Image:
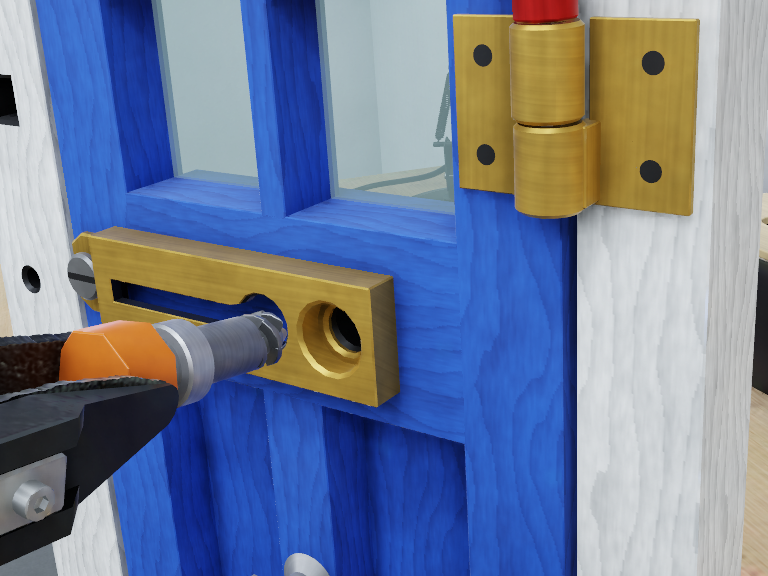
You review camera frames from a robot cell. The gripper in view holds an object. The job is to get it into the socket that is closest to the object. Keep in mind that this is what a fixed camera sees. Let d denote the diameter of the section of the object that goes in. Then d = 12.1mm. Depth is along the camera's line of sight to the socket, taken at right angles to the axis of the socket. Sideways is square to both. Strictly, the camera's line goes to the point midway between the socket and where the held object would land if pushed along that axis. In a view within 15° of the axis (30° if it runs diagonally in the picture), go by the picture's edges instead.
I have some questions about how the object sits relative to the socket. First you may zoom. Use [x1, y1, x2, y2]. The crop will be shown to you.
[170, 140, 460, 430]
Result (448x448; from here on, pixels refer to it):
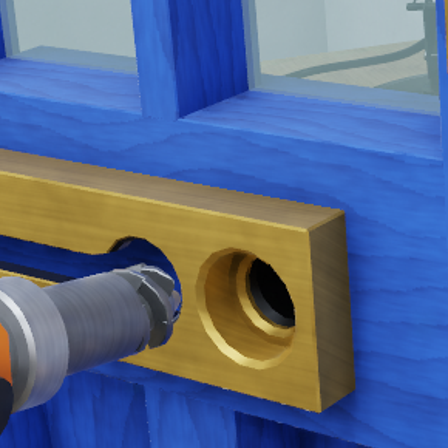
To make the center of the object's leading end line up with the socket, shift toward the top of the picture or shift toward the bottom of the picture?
Down
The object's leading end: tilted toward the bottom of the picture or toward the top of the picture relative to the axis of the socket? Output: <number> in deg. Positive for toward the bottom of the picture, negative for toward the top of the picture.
8
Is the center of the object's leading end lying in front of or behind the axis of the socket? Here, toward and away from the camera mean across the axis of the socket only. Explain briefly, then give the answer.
Leading end at [175, 297], socket at [246, 308]
Gap along the axis ≈ 18.2 mm
Pushed straight in, it lands at [253, 256]
Its miss has a component of 30.8 px toward the viewer
Scale that way ≈ 4.7 px/mm
Offset = 30.8 / 4.7 = 6.6 mm
Answer: In front
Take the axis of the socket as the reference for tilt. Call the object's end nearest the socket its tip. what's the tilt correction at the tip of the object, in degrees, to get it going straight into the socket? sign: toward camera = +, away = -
+7°
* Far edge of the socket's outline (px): [210, 327]
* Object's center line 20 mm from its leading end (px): [81, 324]
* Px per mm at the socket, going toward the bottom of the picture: 6.5
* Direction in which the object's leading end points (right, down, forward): [0.56, -0.14, 0.82]
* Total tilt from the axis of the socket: 10°
